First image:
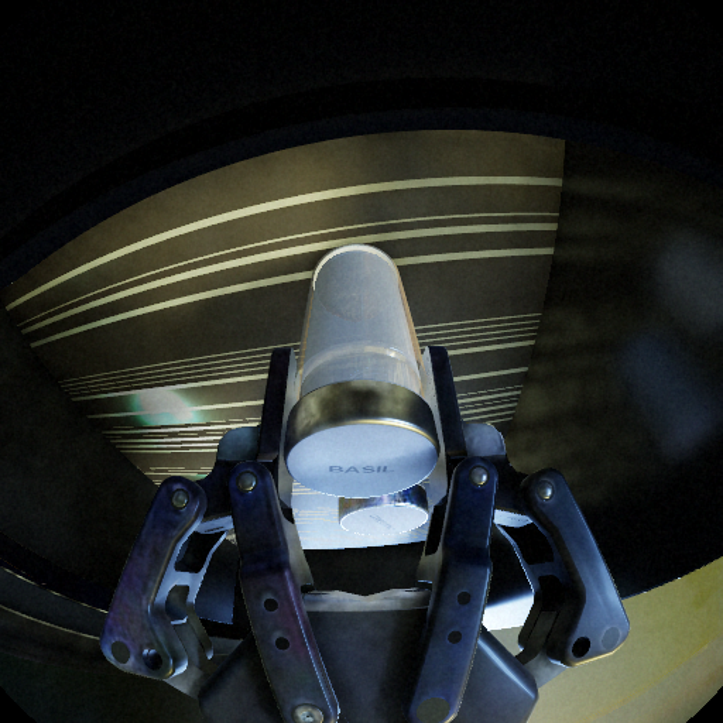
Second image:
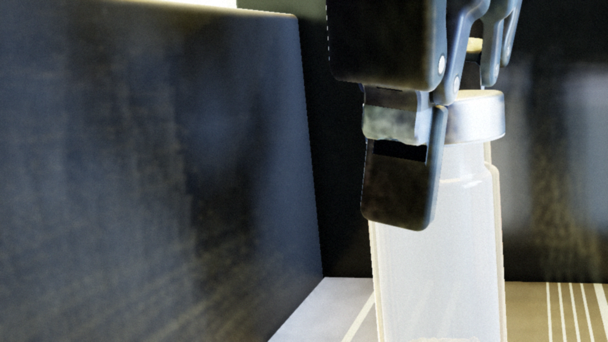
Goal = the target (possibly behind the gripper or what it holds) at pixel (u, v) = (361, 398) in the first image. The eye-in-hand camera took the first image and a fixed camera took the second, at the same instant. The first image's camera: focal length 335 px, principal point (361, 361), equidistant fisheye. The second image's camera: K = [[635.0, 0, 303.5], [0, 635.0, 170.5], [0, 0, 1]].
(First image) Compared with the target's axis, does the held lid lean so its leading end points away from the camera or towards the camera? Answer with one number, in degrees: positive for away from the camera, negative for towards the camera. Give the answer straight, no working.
0
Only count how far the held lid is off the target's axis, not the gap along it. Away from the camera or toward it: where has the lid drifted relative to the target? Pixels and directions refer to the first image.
Away from it
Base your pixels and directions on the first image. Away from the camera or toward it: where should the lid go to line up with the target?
Toward it
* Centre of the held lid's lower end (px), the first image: (360, 428)
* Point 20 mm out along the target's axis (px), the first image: (364, 452)
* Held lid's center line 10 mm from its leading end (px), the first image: (361, 456)
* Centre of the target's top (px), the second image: (430, 168)
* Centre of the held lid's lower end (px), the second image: (433, 138)
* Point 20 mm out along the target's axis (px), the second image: (426, 108)
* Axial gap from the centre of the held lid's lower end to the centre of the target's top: 10 mm
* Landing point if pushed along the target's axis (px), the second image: (435, 168)
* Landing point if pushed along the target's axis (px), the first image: (359, 403)
